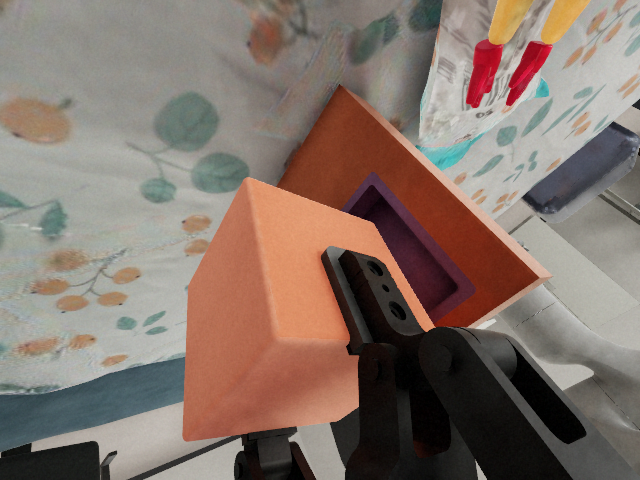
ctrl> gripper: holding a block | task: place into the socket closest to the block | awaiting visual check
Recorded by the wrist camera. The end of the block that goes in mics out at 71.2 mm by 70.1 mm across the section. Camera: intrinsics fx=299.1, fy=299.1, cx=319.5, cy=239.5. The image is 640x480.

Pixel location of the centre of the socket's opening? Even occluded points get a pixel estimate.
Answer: [364, 274]
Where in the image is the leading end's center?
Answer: [357, 317]
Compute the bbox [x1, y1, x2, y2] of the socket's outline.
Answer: [303, 183, 460, 367]
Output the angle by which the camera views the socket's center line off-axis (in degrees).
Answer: 37.0°
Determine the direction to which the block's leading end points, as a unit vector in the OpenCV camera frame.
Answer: [0.80, 0.23, 0.55]
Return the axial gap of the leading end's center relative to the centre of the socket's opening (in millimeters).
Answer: 17.6 mm
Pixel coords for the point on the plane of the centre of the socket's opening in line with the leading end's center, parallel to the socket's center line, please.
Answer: [377, 314]
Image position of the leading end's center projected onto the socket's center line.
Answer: [344, 275]
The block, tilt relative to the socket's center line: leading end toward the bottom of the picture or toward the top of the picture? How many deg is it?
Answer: Down, 11.3°
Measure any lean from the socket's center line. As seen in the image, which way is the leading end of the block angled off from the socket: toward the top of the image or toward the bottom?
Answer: bottom
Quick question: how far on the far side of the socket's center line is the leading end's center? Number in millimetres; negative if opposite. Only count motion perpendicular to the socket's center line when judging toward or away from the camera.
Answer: -5.1
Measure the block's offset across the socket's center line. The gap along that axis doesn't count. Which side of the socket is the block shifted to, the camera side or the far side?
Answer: The camera side, 5.1 mm.
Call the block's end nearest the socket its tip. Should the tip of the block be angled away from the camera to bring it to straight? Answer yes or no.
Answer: yes
